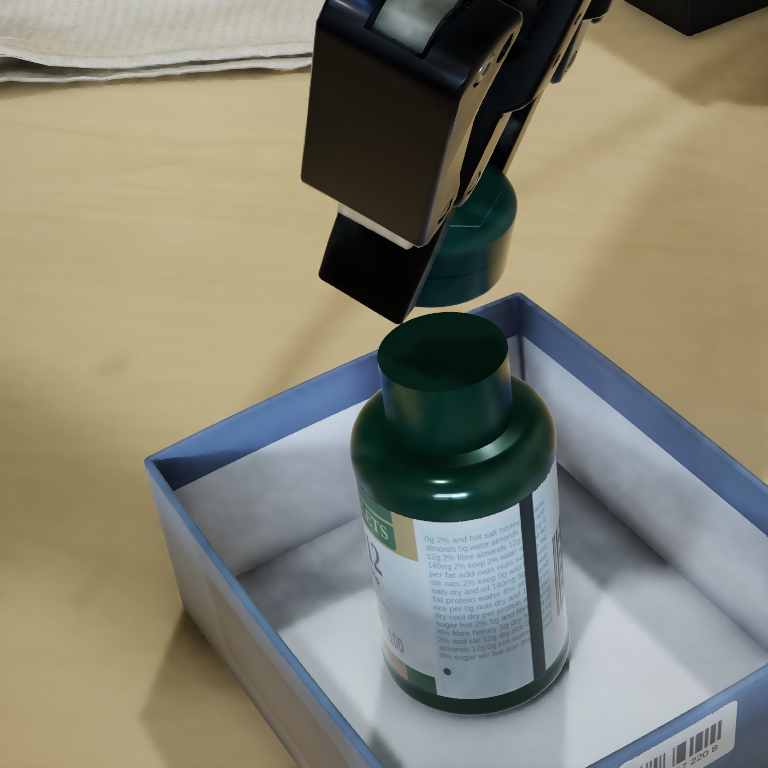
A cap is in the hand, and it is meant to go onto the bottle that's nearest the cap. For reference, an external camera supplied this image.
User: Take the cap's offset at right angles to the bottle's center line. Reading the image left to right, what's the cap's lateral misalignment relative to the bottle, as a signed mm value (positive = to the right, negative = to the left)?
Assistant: -2.2 mm
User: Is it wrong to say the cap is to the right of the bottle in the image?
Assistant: Yes
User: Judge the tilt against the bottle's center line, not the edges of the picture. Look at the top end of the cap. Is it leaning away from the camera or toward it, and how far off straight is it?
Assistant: Toward the camera, 7 degrees
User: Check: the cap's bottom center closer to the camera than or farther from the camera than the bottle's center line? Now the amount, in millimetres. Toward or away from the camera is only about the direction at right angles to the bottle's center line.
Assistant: Farther, 3.4 mm
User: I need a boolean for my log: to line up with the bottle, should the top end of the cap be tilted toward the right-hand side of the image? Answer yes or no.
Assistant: no
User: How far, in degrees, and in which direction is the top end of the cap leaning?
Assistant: 11° to the right
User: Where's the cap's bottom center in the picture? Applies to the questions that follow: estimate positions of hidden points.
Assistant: (421, 251)
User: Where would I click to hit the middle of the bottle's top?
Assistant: (442, 350)
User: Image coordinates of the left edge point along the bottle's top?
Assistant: (376, 358)
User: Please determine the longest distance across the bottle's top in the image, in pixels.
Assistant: 131 px
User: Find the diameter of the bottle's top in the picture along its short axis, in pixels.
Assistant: 79 px
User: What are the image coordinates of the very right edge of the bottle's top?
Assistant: (508, 342)
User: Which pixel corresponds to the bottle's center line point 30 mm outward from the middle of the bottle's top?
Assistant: (430, 244)
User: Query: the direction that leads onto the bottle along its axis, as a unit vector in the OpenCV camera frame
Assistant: [0.11, 0.78, 0.62]
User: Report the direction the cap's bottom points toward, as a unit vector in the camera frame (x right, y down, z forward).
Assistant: [-0.08, 0.71, 0.70]
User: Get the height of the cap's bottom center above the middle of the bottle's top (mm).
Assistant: 26.2 mm
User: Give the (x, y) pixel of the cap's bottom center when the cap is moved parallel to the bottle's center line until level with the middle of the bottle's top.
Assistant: (431, 343)
